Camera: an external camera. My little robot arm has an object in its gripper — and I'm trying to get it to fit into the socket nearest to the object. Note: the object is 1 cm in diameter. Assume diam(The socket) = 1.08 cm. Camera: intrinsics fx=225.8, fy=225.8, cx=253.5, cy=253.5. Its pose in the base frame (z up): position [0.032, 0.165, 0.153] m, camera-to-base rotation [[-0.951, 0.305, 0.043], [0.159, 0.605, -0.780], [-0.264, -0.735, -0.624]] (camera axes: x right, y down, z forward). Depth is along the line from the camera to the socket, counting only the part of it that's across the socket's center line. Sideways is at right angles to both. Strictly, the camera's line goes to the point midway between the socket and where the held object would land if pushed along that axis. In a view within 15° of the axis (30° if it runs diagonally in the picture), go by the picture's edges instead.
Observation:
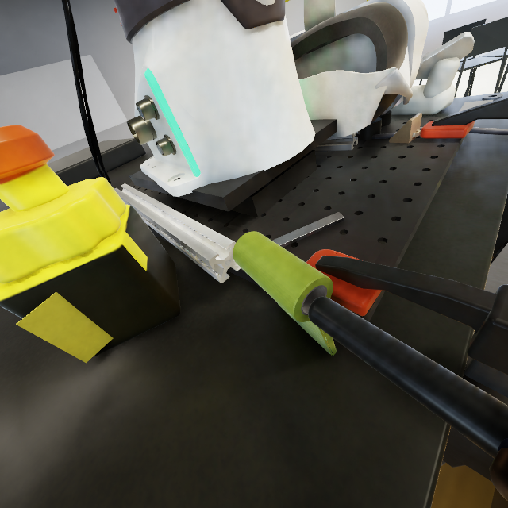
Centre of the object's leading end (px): [314, 306]
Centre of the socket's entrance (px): [314, 300]
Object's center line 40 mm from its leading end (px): [457, 402]
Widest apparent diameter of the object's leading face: 26 px
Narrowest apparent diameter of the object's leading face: 13 px
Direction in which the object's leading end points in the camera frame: [-0.58, -0.35, 0.74]
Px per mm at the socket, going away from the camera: 1.4
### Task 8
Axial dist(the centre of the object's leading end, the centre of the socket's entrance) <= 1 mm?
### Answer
Yes
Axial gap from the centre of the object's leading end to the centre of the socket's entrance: 1 mm
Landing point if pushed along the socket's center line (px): [313, 305]
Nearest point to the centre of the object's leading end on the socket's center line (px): [315, 301]
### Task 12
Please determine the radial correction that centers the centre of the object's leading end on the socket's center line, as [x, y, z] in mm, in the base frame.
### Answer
[-0.8, -0.4, 1.9]
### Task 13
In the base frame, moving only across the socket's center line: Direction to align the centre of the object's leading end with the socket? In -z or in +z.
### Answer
+z
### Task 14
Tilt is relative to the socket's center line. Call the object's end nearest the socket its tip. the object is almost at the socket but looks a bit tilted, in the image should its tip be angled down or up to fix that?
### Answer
its tip should be angled up.
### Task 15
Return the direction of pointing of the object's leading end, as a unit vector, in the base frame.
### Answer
[0.47, -0.88, -0.05]
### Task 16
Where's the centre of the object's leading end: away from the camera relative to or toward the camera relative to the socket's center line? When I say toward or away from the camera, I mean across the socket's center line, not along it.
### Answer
Away
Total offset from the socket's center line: 2 mm
